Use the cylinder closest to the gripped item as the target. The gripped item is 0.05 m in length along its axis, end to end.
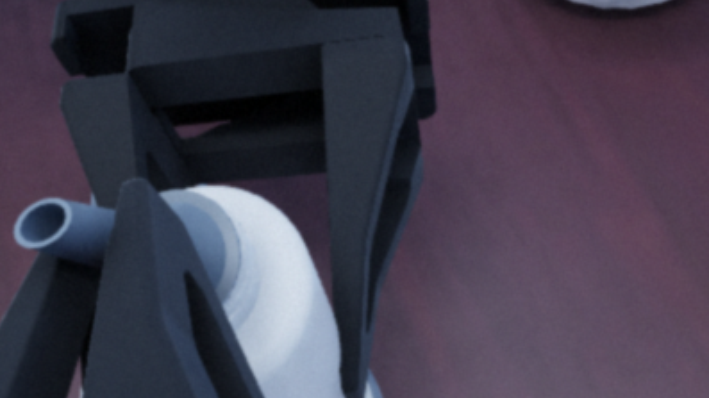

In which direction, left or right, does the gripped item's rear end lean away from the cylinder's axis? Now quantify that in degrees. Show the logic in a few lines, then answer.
Lower end at [177, 256]
30 mm back along its center line: [102, 237]
If it were straight, that would be at [121, 176]
The difference has a component of 19.6 px left
At about 6.75 px/mm, that's 19.6 / 6.75 = 2.9 mm
Its rear end leans asin(2.9 / 30) = 6° that way, so its lower end points right
=> 6 degrees left

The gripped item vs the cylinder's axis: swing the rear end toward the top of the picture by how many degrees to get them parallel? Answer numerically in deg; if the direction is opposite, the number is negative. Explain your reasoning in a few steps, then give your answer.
Lower end at [177, 256]
30 mm back along its center line: [102, 237]
If it were straight, that would be at [121, 176]
The difference has a component of 54.3 px toward the bottom of the picture
At about 6.45 px/mm, that's 54.3 / 6.45 = 8.4 mm
Its rear end leans asin(8.4 / 30) = 16° that way, so its lower end points toward the top of the picture
=> 16

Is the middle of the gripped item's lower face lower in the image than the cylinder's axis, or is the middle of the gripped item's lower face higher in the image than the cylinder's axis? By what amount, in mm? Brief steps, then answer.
Lower end at [177, 256], cylinder at [177, 255]
Gap along the axis ≈ 6.7 mm
Pushed straight on, it lands at [187, 271]
Its miss has a component of 17.1 px toward the bottom of the picture
Scale that way ≈ 5.35 px/mm
Offset = 17.1 / 5.35 = 3.2 mm
=> 3.2 mm lower

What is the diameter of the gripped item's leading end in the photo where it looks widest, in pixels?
135

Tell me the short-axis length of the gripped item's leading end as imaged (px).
123

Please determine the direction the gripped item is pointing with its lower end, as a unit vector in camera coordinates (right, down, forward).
[0.35, 0.29, 0.89]
